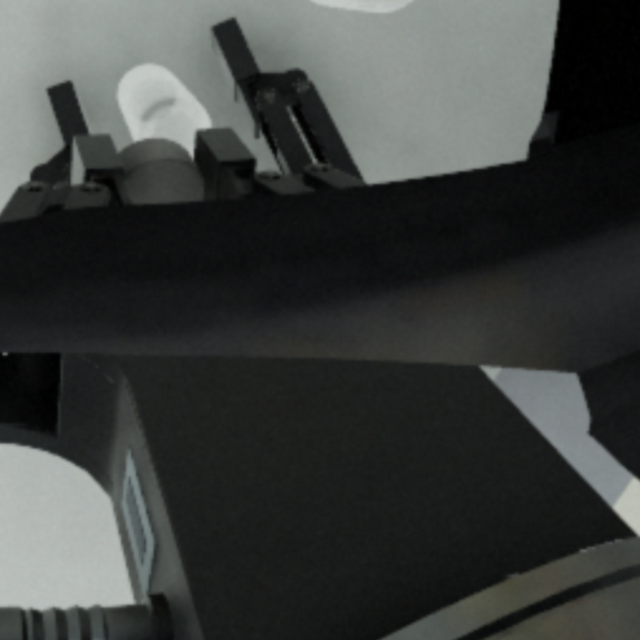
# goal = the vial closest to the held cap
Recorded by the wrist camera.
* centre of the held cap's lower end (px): (149, 177)
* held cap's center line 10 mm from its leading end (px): (158, 197)

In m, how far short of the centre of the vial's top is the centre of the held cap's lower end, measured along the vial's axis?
Hard to tell when looking along the axis: about 0.0200 to 0.0460 m. A look from the side would help.
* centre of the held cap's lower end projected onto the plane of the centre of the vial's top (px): (138, 152)
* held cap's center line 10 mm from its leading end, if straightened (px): (153, 188)

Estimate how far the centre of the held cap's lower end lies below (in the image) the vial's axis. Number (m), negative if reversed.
0.0024

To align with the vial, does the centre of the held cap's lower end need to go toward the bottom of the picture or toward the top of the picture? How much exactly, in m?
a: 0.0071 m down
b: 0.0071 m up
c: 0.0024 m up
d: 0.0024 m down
c

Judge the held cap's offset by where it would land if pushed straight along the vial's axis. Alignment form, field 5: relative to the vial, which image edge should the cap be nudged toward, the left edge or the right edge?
Right edge

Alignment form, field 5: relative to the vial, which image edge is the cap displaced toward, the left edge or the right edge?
Left edge

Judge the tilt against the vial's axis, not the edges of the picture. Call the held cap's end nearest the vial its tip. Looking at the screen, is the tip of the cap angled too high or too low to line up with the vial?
Too high

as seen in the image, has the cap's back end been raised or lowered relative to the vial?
it's been lowered.
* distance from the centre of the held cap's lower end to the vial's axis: 0.0101 m
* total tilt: 13.9 degrees
